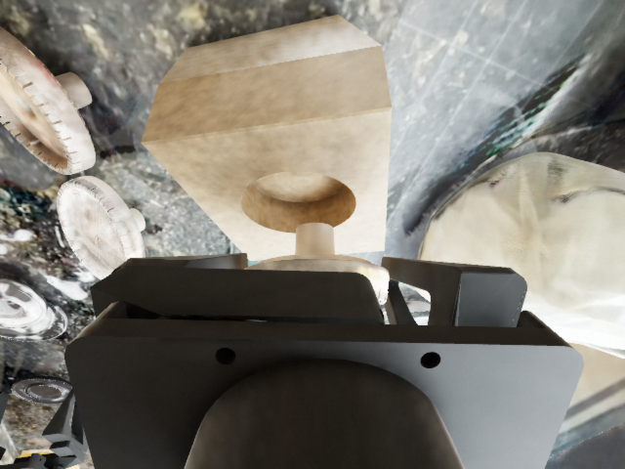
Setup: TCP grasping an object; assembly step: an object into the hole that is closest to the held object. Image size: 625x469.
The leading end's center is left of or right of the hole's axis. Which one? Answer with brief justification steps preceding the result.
Leading end at (314, 228), hole at (298, 207)
Gap along the axis ≈ 13.4 mm
Pushed straight in, it lands at (314, 206)
Its miss has a component of 16.1 px right
Scale that way ≈ 1.89 px/mm
Offset = 16.1 / 1.89 = 8.5 mm
Answer: Right
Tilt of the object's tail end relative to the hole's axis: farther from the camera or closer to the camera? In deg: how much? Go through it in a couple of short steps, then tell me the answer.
Leading end at (314, 228)
20 mm back along its center line: (315, 267)
If it were straight, that would be at (315, 265)
The difference has a component of 2.4 px farther from the camera
At about 0.76 px/mm, that's 2.4 / 0.76 = 3.2 mm
Its tail end leans asin(3.2 / 20) = 9° that way, so its leading end points closer to the camera
Answer: 9 degrees farther
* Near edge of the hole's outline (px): (297, 171)
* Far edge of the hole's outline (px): (299, 233)
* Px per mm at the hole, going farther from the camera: 1.0
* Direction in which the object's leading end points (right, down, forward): [0.00, -0.95, 0.31]
